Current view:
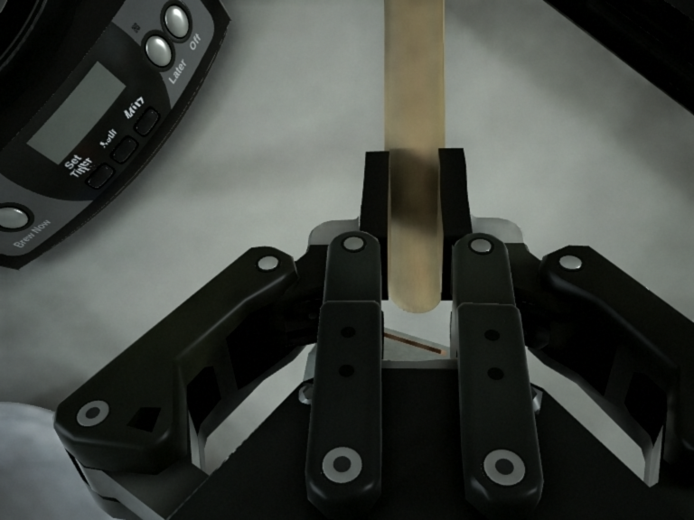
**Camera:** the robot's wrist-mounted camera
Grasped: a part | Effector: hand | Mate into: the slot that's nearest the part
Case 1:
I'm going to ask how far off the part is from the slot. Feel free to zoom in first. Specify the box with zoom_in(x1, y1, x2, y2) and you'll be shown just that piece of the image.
zoom_in(300, 120, 590, 410)
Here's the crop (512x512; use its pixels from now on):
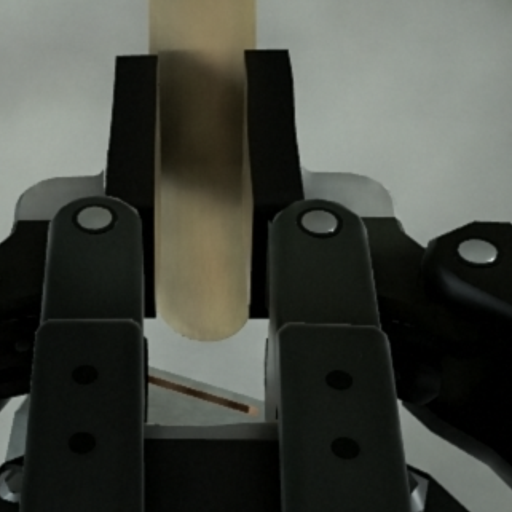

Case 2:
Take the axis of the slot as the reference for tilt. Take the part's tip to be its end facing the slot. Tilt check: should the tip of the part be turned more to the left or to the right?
left

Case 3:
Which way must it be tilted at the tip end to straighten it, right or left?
left

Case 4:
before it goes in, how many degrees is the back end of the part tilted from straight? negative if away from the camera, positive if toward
+6°

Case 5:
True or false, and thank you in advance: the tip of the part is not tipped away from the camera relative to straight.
False

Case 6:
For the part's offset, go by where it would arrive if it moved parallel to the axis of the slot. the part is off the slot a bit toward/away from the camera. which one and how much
away, 10.9 mm

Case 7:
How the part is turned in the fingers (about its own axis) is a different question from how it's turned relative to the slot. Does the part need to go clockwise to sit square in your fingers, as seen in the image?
No

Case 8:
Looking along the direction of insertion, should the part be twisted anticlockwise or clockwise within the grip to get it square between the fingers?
anticlockwise

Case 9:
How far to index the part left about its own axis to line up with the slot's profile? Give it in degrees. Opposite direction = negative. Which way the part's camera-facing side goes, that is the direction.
-3

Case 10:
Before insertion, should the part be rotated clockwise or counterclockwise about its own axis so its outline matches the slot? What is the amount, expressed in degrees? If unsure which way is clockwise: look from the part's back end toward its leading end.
counterclockwise, 3 deg
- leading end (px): (202, 339)
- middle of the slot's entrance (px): (196, 393)
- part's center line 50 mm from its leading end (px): (202, 65)
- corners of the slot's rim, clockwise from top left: (145, 374), (250, 406), (248, 413), (142, 380)
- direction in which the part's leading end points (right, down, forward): [0.04, 0.90, 0.44]
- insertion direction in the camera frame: [-0.20, 0.90, 0.38]
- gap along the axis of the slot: 4.8 mm
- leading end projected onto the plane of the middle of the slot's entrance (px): (196, 363)
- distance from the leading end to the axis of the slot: 11.0 mm
